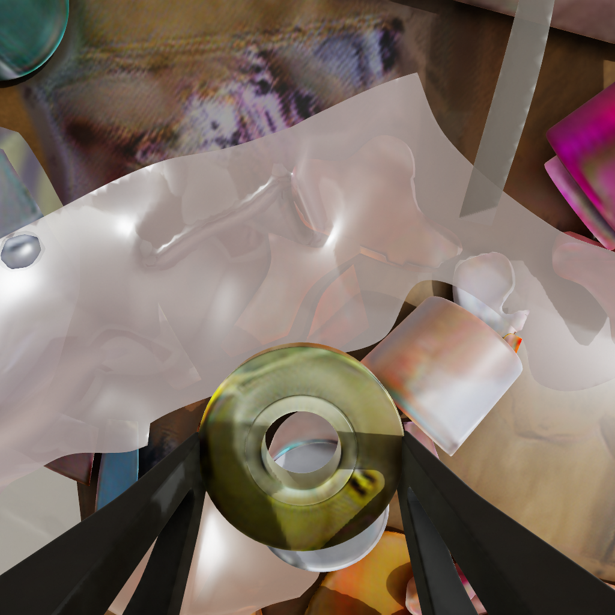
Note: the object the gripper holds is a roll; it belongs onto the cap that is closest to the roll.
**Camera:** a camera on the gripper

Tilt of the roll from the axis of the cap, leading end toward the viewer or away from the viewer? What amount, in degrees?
0 deg
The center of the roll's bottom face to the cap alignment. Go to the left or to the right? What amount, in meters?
Right, 0.006 m
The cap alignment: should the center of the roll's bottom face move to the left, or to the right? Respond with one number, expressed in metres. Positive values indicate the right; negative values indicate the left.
+0.006
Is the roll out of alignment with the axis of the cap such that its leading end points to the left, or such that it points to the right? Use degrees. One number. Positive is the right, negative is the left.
0
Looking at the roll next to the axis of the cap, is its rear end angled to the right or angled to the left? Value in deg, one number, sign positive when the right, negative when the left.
0
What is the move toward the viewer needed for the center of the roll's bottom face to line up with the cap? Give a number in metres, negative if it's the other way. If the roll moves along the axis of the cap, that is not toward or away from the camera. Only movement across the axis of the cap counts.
-0.024
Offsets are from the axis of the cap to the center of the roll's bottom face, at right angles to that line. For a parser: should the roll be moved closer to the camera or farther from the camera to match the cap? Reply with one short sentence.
It should be moved farther from the camera.
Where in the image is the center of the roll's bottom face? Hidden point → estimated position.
(301, 436)
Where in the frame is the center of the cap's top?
(320, 506)
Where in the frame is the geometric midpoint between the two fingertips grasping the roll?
(301, 447)
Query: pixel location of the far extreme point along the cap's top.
(321, 573)
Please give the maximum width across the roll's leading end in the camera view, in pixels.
190 px
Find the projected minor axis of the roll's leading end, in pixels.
186 px
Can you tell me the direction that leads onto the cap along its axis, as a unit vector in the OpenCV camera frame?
[0.01, -0.05, 1.00]
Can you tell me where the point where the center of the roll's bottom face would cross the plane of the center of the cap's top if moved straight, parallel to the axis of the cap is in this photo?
(302, 431)
